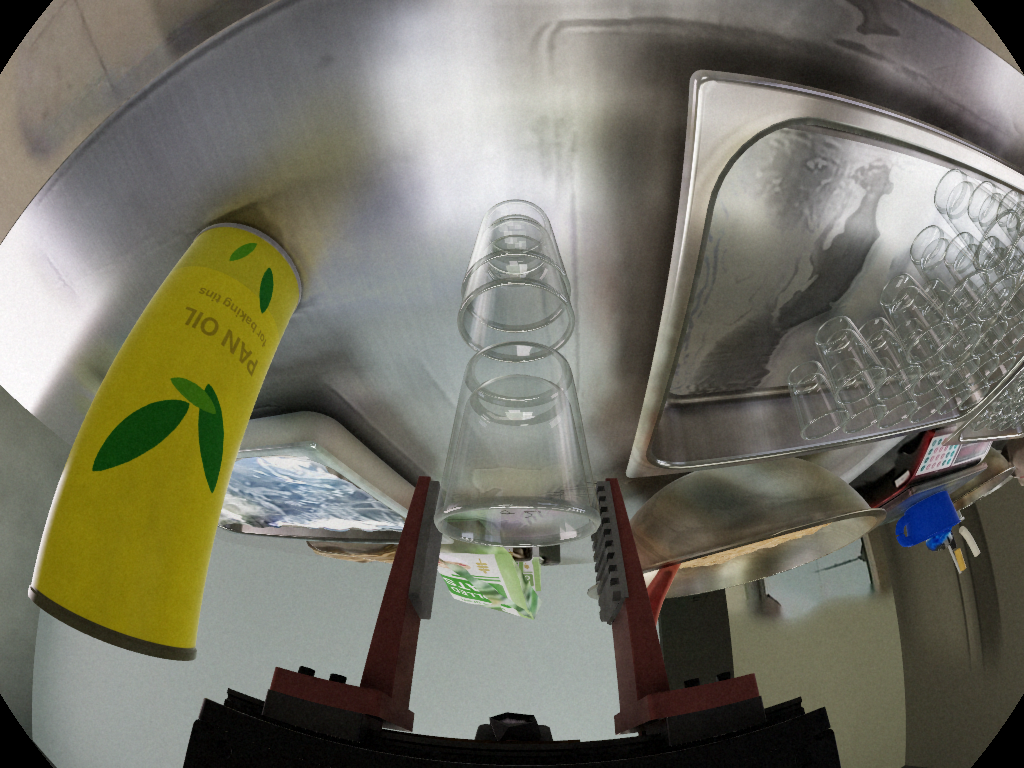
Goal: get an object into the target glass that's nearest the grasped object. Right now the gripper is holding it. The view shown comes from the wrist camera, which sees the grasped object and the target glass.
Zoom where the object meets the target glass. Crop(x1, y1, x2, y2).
crop(270, 110, 740, 580)
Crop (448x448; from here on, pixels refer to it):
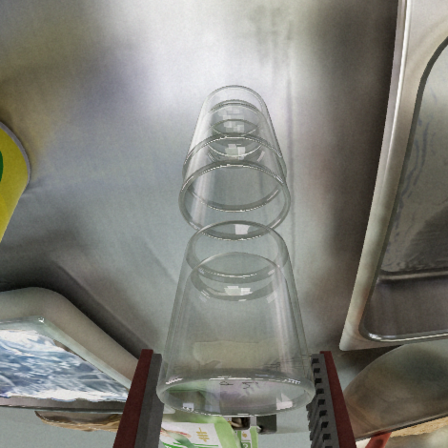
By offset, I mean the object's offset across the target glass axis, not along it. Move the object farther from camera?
Yes
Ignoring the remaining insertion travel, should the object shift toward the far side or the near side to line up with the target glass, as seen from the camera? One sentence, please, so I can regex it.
It should shift toward the far side.
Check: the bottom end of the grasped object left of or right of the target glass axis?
right
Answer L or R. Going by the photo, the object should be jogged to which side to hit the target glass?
L
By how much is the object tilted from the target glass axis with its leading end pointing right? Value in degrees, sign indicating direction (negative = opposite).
0.2
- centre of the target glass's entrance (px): (234,206)
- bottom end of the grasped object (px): (236,250)
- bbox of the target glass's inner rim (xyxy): [183, 167, 286, 239]
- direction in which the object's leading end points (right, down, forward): [0.01, -0.82, 0.57]
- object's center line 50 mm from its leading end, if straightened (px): (237,371)
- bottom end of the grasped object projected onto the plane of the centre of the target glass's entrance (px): (236,196)
